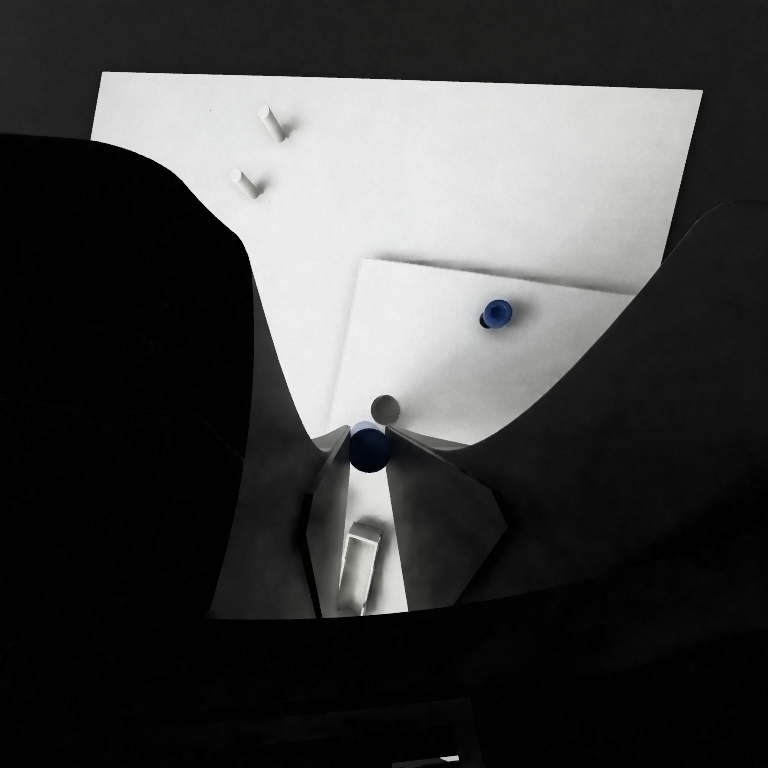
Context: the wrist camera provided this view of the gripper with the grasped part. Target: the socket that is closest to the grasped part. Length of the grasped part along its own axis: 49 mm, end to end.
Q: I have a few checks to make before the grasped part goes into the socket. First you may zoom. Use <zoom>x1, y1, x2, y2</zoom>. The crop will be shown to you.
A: <zoom>270, 350, 420, 500</zoom>
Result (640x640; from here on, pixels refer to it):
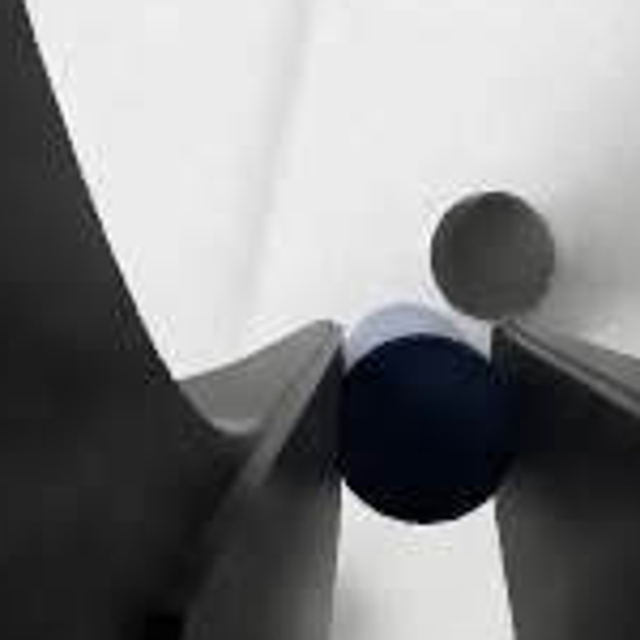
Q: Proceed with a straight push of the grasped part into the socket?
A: No. Swing the grasped part's back end 15.8° to the left and 3.6° toward the bottom of the picture, pivoting on its leading end. Shift the grasped part 8 mm to the right and 13 mm toward the top of the picture. Then guide it straight in.
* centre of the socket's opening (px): [492, 256]
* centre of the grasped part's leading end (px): [407, 368]
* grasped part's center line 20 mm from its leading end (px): [412, 387]
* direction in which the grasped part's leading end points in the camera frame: [-0.09, 0.07, 0.99]
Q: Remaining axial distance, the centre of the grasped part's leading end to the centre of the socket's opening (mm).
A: Unclear when looking along the axis: probably 2 to 20 mm. A look from the side would help.
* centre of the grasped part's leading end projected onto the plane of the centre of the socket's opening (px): [430, 352]
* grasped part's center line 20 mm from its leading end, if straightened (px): [360, 399]
